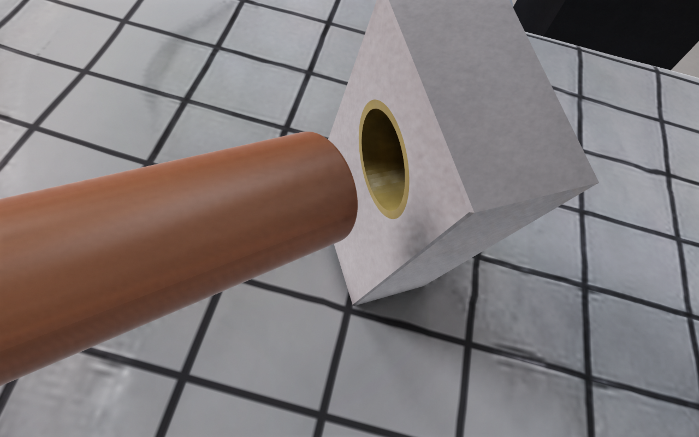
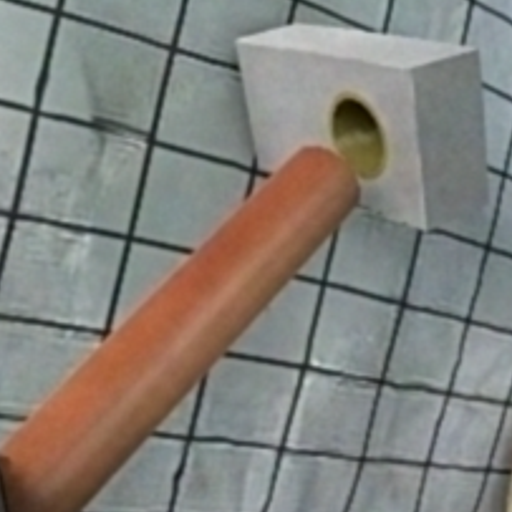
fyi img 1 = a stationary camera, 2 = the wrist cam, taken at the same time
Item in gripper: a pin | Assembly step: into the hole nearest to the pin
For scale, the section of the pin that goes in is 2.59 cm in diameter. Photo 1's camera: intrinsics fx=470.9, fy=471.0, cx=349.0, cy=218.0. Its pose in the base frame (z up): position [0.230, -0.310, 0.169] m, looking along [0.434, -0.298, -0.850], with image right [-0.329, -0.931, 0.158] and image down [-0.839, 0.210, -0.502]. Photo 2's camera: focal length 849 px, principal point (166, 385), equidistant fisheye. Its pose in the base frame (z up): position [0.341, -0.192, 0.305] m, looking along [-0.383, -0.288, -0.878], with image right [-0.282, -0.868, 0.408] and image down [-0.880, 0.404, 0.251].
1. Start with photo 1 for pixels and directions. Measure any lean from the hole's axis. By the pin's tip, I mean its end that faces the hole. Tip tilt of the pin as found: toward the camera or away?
As found, the tip is tilted 21° away from the camera.
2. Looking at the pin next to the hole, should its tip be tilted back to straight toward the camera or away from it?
Its tip should be tilted back toward the camera.
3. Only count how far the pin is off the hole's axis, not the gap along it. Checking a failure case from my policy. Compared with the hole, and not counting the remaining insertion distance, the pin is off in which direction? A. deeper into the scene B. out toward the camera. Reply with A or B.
B
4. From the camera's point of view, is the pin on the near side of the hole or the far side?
The near side.
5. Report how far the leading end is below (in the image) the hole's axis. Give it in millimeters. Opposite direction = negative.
3.5
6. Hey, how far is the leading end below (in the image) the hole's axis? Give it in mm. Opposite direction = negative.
3.5
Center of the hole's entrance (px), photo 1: (381, 160)
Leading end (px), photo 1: (321, 187)
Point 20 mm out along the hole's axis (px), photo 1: (307, 174)
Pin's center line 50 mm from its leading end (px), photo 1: (82, 264)
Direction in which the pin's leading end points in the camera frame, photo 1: [0.73, -0.29, 0.61]
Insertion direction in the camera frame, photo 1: [0.93, -0.21, 0.30]
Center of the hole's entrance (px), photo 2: (357, 136)
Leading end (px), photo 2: (327, 177)
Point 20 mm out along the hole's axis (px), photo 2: (309, 152)
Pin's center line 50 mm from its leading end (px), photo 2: (236, 273)
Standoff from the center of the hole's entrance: 19.8 mm
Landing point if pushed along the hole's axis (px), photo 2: (374, 160)
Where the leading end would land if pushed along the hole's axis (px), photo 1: (399, 171)
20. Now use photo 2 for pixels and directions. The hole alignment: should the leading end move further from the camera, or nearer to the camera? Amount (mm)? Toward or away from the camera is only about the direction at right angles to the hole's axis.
Further, 4.5 mm
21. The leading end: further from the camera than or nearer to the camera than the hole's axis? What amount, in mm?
Nearer, 4.5 mm
